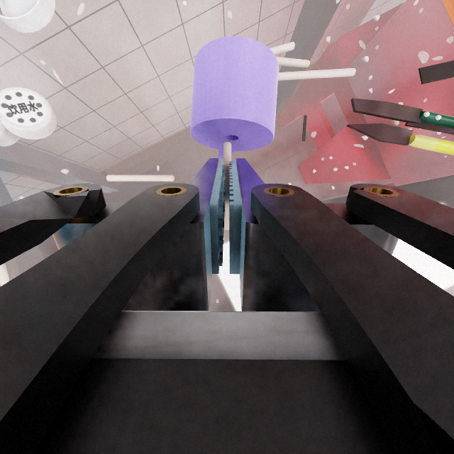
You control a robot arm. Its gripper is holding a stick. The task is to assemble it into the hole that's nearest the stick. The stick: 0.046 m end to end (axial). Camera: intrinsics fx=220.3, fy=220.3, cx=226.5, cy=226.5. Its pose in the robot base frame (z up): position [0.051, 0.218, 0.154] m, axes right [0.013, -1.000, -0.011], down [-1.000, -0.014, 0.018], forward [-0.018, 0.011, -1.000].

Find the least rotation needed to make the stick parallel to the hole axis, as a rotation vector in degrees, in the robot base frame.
[0, -2, -3]
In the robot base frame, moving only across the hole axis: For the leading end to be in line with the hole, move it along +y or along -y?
-y
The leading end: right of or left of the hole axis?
left
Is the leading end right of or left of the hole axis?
left
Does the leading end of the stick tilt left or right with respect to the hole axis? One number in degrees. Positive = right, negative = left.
-3
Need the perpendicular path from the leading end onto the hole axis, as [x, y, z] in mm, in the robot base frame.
[-0.1, -2.2, 3.3]
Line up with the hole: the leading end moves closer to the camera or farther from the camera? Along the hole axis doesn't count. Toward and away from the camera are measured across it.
closer
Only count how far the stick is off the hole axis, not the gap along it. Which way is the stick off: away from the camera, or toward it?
away
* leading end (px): (227, 142)
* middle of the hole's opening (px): (232, 137)
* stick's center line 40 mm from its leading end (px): (227, 218)
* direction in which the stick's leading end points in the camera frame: [0.00, -1.00, 0.01]
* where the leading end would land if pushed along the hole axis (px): (227, 139)
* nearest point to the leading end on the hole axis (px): (231, 140)
